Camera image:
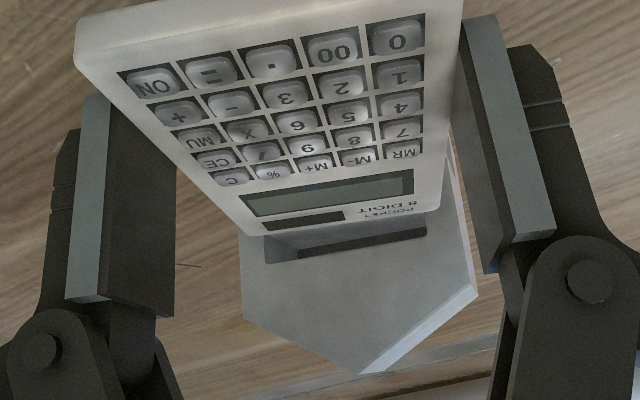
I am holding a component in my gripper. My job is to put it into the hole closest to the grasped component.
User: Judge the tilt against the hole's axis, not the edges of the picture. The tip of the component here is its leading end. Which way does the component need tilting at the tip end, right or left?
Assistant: Right
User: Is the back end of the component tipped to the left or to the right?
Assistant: right
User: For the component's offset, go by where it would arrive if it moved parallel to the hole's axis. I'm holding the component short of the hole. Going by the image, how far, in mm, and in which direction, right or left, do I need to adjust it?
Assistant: 9.6 mm, left
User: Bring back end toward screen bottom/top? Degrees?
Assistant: Toward screen bottom, 4°
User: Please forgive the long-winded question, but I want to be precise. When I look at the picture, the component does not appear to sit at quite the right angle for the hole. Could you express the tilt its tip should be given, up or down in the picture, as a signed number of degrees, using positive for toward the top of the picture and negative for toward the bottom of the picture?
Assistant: +4°
